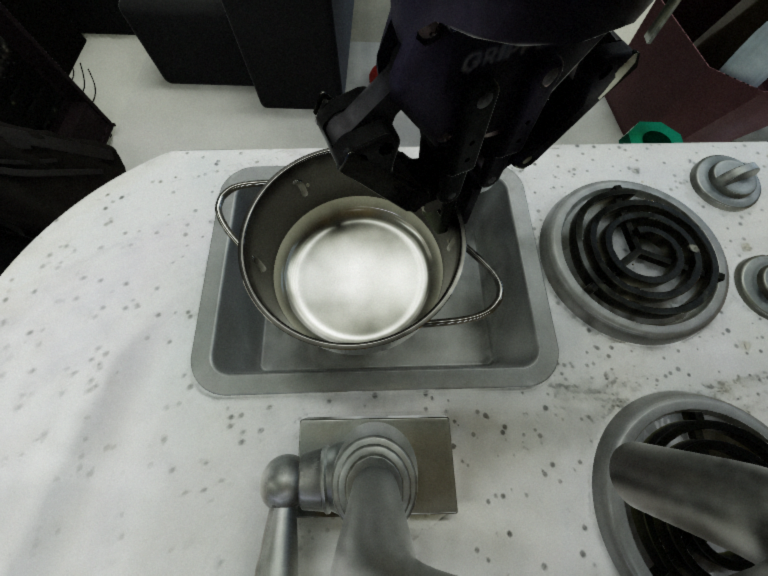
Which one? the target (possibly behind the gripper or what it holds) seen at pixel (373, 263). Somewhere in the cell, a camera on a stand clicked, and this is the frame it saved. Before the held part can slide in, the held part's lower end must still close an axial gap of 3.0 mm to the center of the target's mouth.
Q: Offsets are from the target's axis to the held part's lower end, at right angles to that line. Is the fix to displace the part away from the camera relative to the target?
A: Yes

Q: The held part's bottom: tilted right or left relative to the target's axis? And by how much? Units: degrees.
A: 0°

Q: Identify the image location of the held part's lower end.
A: (360, 276)

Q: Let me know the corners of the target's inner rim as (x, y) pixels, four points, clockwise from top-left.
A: (237, 180), (505, 176), (541, 365), (207, 374)

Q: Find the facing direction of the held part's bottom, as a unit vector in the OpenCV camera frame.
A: [0.00, 0.34, 0.94]

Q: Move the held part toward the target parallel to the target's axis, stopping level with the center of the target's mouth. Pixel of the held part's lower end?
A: (360, 277)
